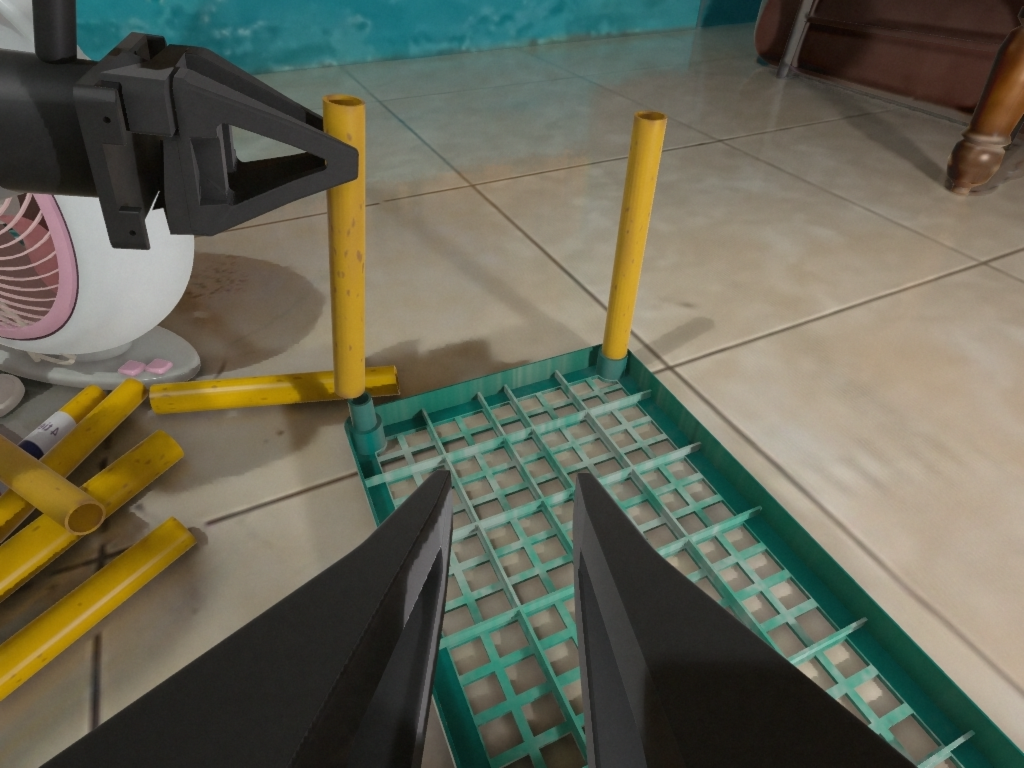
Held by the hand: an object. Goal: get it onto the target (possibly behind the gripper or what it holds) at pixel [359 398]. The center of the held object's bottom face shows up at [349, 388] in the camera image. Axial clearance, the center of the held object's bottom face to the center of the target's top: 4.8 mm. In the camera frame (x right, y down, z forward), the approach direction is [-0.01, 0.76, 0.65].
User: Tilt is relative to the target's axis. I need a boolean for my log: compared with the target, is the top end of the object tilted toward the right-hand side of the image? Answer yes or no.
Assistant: yes
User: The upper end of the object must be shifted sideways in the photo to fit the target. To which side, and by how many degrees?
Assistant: Left, 8°
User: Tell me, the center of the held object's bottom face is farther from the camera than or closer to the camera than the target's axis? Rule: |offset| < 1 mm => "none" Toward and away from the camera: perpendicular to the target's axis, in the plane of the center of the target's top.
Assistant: Farther
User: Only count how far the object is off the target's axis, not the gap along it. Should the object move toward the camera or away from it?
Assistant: toward
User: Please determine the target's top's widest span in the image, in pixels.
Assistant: 24 px
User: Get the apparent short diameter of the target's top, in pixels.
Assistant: 15 px
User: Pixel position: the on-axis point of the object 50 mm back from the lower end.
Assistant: [348, 325]
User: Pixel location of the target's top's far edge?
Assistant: [357, 391]
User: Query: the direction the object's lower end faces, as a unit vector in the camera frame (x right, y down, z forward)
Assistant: [-0.16, 0.77, 0.62]
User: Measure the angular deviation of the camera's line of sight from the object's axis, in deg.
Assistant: 50°
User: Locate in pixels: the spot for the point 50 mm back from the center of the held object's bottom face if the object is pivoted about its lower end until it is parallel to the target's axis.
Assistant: [335, 326]
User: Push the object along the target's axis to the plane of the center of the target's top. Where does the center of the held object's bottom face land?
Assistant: [350, 394]
